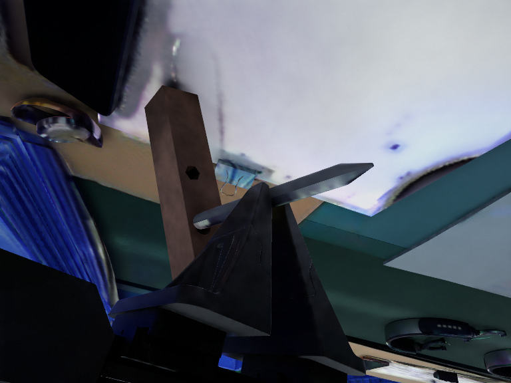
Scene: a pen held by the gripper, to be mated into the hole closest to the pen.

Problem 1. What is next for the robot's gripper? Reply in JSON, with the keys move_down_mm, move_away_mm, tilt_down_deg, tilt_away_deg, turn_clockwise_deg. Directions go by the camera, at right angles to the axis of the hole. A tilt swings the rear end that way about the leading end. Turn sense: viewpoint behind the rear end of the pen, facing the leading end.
{"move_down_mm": 3.6, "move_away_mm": 2.0, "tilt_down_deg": -6, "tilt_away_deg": 6, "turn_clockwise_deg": 0}
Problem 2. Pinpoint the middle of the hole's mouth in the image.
(203, 225)
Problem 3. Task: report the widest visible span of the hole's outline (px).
18 px
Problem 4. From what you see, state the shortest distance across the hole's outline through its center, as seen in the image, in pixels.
14 px
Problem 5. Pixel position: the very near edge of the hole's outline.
(196, 229)
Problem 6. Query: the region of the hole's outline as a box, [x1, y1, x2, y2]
[195, 217, 210, 234]
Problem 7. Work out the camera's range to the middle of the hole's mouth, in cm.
20.6 cm
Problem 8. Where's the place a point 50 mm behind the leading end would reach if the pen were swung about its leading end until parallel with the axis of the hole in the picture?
(249, 194)
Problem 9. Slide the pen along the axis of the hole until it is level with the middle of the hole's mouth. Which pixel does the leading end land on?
(198, 222)
